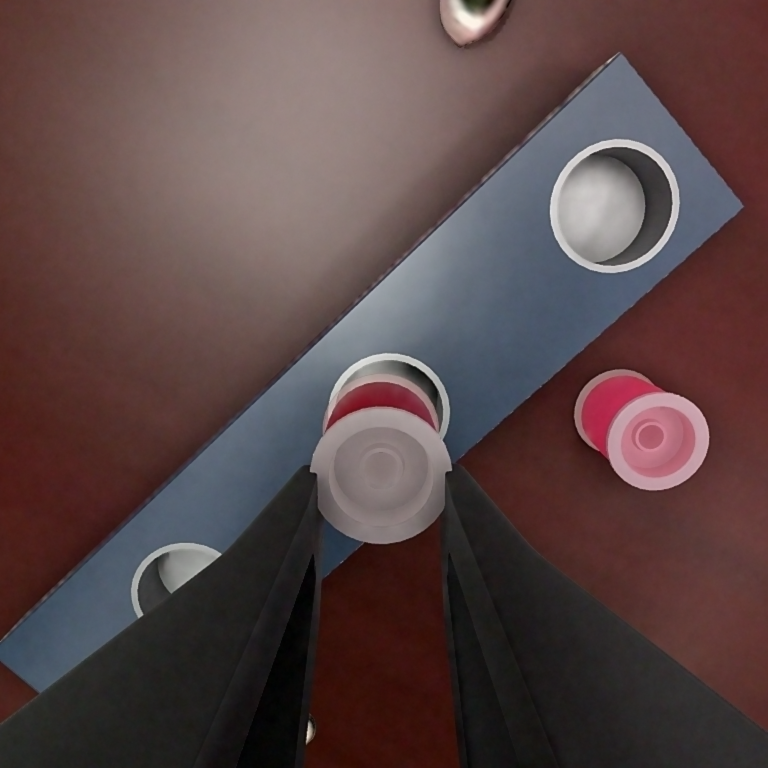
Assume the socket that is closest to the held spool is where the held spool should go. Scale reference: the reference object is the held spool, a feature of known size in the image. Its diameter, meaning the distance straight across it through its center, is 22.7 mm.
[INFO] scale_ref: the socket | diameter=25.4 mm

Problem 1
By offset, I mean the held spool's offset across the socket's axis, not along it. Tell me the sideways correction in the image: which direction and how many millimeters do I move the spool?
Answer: Right, 2.0 mm

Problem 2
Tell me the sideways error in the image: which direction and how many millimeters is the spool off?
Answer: Left, 2.0 mm

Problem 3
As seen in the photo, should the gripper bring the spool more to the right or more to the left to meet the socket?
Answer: It should bring it more to the right.

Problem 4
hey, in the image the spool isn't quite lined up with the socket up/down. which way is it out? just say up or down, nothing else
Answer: up
